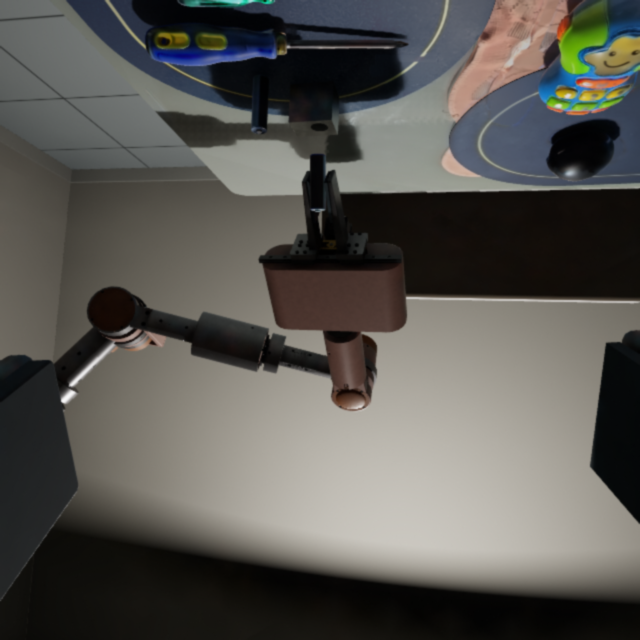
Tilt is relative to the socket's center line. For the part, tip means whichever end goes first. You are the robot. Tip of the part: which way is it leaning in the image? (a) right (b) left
b
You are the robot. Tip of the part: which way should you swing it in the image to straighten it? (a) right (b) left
a
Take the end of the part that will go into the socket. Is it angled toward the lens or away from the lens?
Toward the lens
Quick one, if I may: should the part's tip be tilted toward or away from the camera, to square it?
Away
